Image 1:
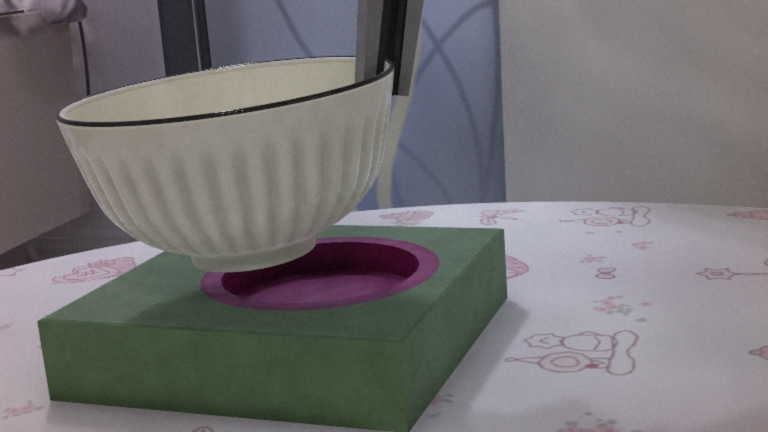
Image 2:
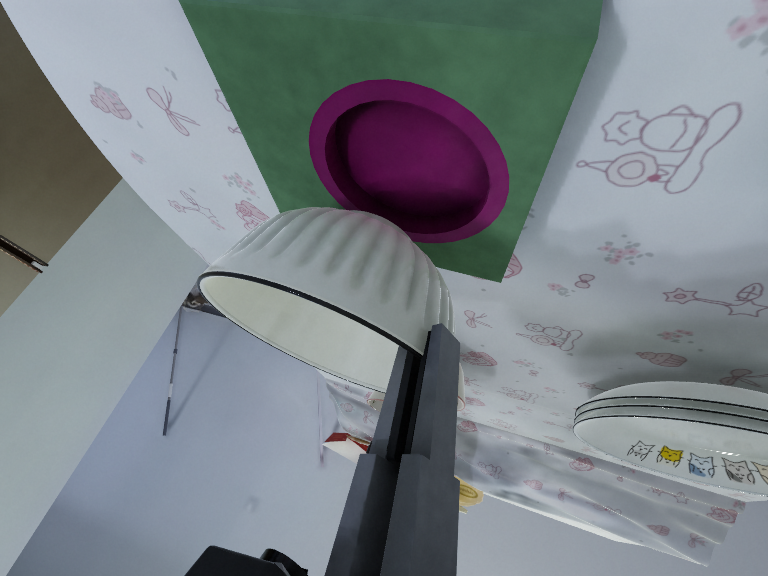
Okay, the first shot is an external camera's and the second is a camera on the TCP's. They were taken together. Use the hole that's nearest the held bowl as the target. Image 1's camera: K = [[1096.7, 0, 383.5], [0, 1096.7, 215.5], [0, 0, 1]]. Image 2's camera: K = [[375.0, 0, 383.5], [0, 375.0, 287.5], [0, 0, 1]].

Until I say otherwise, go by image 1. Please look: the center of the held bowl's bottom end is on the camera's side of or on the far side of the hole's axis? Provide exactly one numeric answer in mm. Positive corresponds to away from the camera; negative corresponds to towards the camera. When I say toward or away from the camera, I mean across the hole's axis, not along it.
-22

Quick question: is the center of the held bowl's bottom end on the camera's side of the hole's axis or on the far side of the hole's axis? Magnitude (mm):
22 mm to the camera's side

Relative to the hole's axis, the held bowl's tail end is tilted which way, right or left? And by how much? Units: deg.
3° left

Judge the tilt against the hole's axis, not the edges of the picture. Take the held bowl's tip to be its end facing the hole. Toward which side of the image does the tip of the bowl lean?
Right
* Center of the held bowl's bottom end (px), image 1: (254, 251)
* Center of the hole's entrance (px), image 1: (320, 269)
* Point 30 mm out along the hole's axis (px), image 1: (313, 196)
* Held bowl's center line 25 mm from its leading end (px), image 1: (243, 186)
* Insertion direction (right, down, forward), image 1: [0.08, 0.97, 0.25]
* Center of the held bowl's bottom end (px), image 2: (374, 240)
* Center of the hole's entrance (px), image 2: (403, 178)
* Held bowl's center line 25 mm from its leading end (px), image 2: (355, 280)
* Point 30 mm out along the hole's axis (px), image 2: (382, 228)
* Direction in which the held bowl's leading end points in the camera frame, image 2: [0.36, -0.84, 0.40]
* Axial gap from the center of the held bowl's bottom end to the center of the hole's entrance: 17 mm
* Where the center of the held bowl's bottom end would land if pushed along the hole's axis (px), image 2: (384, 216)
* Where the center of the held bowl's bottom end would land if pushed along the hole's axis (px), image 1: (259, 293)

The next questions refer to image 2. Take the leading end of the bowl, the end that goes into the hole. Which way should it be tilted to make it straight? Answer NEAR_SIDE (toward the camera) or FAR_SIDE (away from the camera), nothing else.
FAR_SIDE

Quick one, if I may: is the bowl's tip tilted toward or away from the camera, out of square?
Toward

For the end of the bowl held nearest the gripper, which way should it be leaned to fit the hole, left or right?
right
